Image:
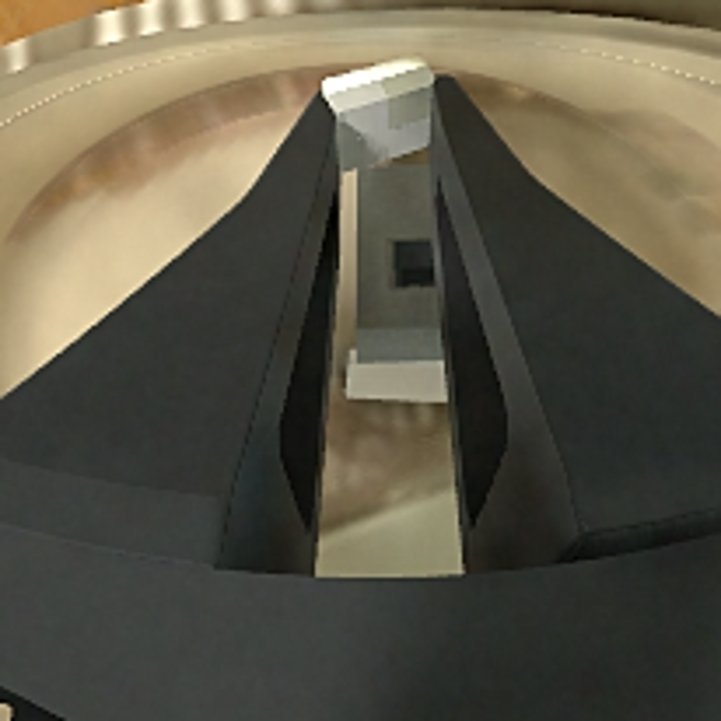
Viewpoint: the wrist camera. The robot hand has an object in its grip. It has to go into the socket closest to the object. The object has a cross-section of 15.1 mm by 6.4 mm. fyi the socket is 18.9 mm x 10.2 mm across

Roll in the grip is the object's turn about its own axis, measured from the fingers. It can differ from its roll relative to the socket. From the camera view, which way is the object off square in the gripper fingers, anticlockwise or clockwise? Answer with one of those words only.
anticlockwise
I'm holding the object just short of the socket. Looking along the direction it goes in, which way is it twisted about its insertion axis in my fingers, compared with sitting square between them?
Counterclockwise
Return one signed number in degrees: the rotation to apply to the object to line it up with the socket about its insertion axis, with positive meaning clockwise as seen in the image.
20.0
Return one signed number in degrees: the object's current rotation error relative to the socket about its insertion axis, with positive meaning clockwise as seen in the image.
-20.0
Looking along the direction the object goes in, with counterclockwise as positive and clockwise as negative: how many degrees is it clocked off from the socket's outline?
20.0°
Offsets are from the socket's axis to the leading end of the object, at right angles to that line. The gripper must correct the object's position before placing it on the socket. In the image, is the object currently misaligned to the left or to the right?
To the left
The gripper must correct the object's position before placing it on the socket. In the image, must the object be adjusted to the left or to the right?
To the right
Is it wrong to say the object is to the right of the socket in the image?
Yes
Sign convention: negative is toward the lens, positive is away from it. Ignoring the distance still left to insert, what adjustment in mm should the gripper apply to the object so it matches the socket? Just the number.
-1.9
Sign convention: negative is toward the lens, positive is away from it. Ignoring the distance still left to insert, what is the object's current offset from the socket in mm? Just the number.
1.9
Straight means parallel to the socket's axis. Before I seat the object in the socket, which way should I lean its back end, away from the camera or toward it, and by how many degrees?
Away from the camera, by 9.0 degrees.
